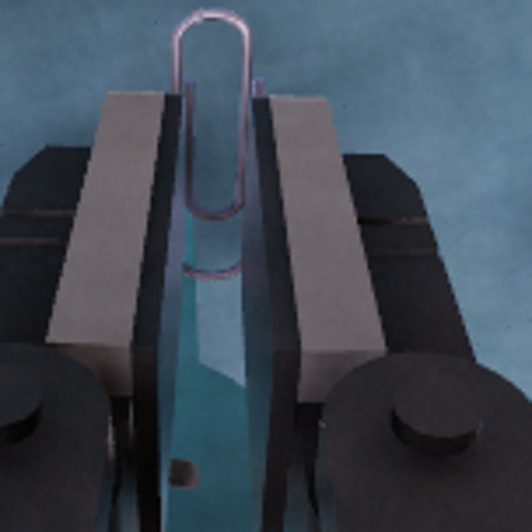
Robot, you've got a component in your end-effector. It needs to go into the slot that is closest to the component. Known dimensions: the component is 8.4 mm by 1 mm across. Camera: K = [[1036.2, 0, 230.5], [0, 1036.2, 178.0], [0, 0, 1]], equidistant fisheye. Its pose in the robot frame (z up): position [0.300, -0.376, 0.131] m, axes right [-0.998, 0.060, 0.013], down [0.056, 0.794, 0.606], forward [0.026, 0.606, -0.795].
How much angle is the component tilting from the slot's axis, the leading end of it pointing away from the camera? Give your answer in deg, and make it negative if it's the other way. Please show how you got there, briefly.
If it were straight, the component would be seen about 48° from end-on
It's seen about 54° from end-on
Its rear end leans 54 - 48 = 6° further from the camera, so its leading end points nearer to the camera
=> -6

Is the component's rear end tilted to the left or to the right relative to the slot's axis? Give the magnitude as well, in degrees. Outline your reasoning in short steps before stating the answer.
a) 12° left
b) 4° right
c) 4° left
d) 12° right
Leading end at (212, 280)
20 mm back along its center line: (216, 98)
If it were straight, that would be at (258, 115)
The difference has a component of 45.4 px to the left
At about 11.29 px/mm, that's 45.4 / 11.29 = 4.0 mm
Its rear end leans asin(4.0 / 20) = 12° that way, so its leading end points to the right
=> a

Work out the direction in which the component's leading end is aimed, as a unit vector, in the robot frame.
[0.09, 0.99, 0.12]

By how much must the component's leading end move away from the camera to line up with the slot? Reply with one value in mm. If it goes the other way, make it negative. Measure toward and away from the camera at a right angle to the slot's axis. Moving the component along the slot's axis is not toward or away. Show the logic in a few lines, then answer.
Leading end at (212, 280), slot at (145, 468)
Gap along the axis ≈ 25.0 mm
Pushed straight in, it lands at (169, 434)
Its miss has a component of 39.3 px further from the camera
Scale that way ≈ 6.82 px/mm
Offset = 39.3 / 6.82 = 5.8 mm
=> -5.8

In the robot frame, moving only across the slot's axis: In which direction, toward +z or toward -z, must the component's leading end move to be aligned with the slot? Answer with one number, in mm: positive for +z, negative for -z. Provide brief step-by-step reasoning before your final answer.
Move to the right ≈ -1.6 mm, along [-0.95, 0.27, 0.17]
Move further from the camera ≈ -5.8 mm, along [-0.17, 0.05, -0.99]
z: -1.6 × 0.17 + -5.8 × -0.99 = 5.5 mm
=> 5.5

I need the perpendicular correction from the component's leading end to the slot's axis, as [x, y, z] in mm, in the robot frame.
[2.5, -0.7, 5.4]

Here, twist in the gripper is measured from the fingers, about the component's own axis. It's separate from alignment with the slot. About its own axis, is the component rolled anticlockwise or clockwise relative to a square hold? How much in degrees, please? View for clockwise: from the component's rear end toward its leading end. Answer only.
Anticlockwise, 5°

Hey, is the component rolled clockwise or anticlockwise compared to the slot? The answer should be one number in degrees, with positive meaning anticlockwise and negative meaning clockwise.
4

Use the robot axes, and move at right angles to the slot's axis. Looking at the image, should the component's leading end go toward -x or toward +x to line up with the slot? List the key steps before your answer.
Move to the right ≈ -1.6 mm, along [-0.95, 0.27, 0.17]
Move further from the camera ≈ -5.8 mm, along [-0.17, 0.05, -0.99]
x: -1.6 × -0.95 + -5.8 × -0.17 = 2.5 mm
=> +x

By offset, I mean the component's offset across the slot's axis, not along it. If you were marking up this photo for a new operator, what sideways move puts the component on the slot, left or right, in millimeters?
Left, 1.6 mm

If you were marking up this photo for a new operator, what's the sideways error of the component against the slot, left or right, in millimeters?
Right, 1.6 mm

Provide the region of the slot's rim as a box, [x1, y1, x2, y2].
[94, 448, 194, 487]

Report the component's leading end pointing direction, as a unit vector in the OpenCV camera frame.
[-0.03, 0.86, 0.50]

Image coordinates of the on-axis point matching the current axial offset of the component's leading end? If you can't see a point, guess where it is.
(185, 314)
